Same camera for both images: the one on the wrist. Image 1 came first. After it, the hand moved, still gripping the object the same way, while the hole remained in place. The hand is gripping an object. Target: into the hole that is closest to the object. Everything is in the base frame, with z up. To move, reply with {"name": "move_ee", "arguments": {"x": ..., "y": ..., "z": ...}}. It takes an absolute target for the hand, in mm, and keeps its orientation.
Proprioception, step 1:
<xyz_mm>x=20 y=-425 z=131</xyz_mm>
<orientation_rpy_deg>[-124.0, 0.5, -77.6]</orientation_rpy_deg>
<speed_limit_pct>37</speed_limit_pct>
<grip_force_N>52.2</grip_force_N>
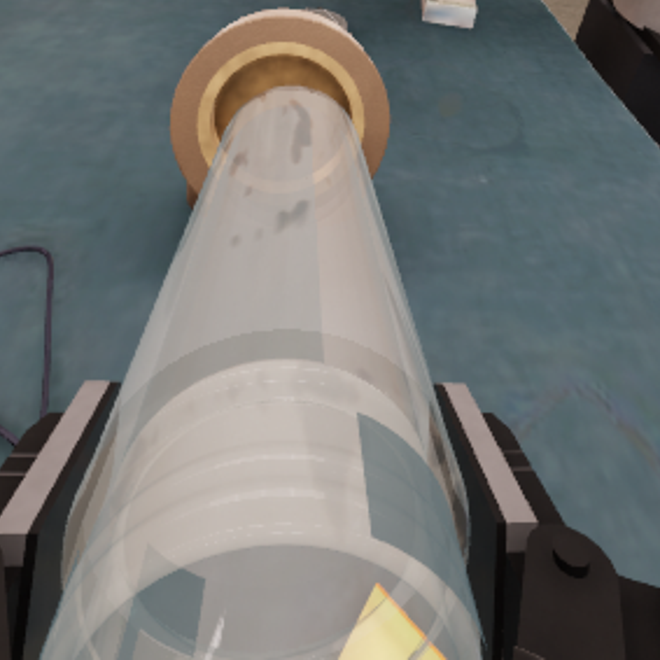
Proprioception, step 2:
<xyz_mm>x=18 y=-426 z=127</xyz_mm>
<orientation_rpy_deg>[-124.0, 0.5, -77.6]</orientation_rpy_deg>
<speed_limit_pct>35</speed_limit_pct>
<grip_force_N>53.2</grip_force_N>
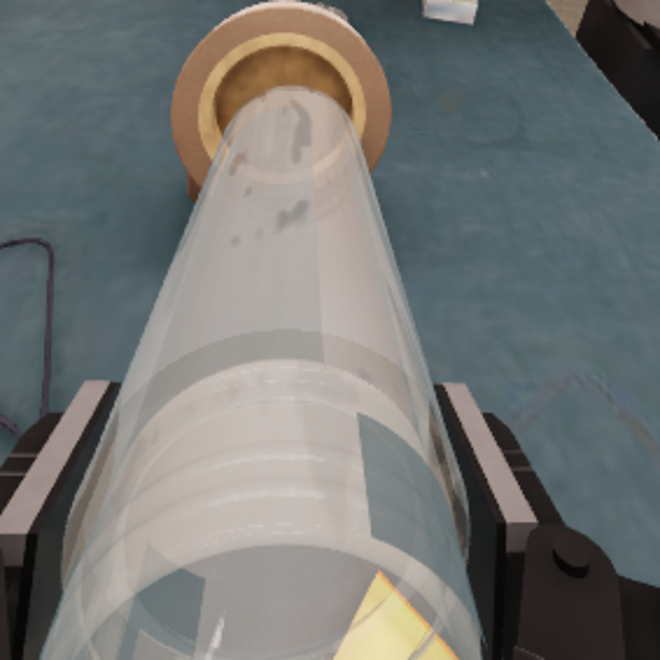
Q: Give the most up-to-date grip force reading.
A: 53.2 N

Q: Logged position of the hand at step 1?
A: x=20 y=-425 z=131
